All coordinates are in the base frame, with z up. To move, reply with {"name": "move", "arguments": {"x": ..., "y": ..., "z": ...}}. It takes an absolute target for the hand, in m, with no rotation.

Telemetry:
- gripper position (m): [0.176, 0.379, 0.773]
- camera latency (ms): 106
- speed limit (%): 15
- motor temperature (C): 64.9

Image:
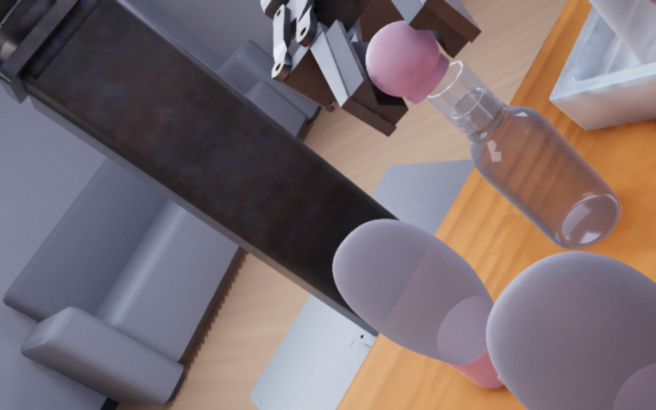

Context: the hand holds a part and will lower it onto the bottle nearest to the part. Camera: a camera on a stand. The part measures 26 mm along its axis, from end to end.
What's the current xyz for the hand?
[0.176, 0.379, 0.773]
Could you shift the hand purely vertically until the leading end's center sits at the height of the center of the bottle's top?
{"name": "move", "arguments": {"x": 0.176, "y": 0.379, "z": 0.768}}
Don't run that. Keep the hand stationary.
{"name": "move", "arguments": {"x": 0.176, "y": 0.379, "z": 0.773}}
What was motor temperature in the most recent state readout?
64.9 C
